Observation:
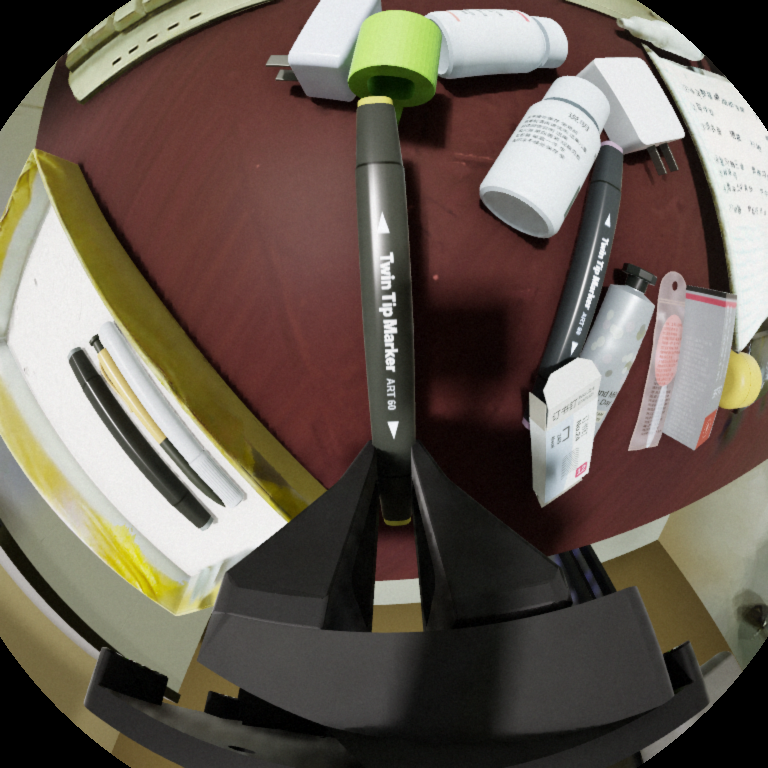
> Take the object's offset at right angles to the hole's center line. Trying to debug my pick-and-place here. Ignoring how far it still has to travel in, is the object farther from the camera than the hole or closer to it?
Closer
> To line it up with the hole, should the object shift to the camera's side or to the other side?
the other side
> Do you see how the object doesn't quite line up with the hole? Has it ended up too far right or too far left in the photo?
It's ended up too far left.
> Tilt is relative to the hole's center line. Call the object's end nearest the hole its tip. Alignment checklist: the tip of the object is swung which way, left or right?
left
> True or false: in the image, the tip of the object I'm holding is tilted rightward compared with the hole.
False
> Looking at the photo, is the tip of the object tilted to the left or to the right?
To the left.
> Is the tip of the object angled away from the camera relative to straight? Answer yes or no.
yes
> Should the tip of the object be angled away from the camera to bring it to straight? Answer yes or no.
no
